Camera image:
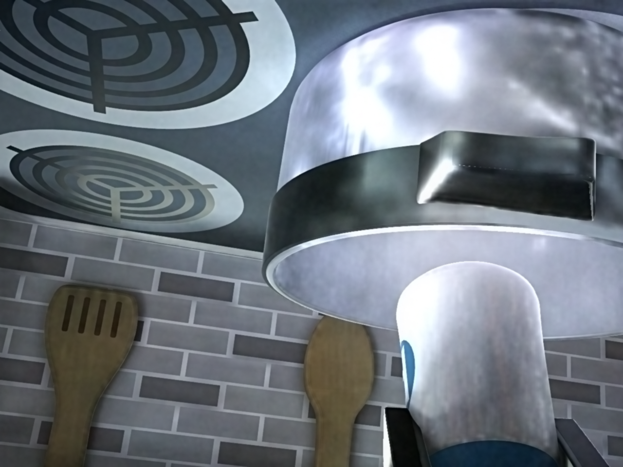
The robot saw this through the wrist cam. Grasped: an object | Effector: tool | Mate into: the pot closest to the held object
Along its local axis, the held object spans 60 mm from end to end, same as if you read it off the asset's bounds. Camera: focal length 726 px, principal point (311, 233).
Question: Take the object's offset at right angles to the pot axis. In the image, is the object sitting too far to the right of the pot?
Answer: No

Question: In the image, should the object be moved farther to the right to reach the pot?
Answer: Yes

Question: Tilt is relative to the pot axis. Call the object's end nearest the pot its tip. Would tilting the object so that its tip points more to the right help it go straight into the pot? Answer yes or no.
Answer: yes

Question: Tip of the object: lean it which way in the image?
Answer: Right

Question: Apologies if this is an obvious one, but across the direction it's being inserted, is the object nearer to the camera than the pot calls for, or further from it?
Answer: nearer

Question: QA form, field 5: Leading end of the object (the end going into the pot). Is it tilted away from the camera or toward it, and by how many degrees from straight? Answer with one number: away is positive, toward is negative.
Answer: 26°

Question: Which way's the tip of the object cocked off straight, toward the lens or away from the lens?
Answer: Away

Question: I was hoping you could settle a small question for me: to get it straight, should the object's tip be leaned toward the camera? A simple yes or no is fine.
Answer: Yes
